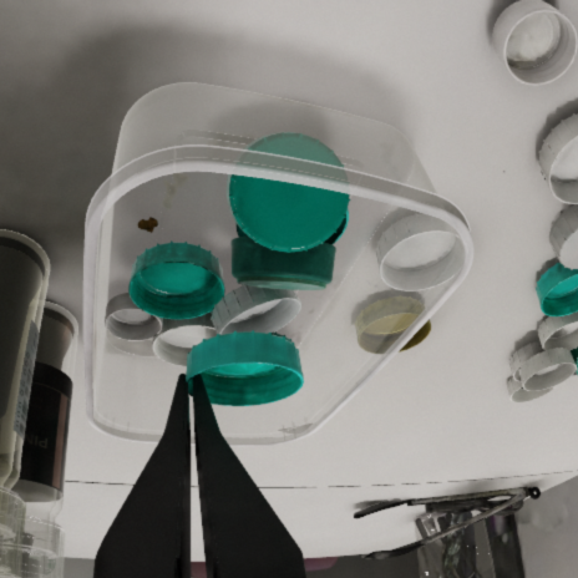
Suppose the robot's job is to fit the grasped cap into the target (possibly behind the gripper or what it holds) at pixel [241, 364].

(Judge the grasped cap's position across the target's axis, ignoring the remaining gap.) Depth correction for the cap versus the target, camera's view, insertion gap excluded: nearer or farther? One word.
farther

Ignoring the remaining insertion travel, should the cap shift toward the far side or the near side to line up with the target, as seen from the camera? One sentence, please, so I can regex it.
It should shift toward the far side.

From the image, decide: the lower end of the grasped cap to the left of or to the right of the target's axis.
right

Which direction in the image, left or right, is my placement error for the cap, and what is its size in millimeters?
Right, 0.9 mm

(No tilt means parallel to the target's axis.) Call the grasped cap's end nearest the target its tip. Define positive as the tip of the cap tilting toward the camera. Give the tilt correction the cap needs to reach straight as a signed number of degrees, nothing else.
-5

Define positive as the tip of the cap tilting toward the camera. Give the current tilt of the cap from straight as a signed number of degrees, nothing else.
5

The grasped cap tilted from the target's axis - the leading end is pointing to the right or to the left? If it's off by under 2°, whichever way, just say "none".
none

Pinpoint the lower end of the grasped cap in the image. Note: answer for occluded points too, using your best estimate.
(242, 355)

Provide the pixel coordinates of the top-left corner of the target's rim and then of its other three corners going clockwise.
(97, 155), (501, 232), (296, 447), (93, 437)

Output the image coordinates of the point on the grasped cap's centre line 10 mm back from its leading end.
(244, 381)

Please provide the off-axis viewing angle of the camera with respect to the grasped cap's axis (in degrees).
65

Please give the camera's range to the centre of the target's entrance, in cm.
19.1 cm

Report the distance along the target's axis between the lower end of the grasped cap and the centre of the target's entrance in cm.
0.52 cm

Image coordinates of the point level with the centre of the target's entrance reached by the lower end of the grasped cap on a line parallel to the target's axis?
(242, 342)

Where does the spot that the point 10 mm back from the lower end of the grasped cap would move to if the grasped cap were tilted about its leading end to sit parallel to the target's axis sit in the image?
(244, 380)
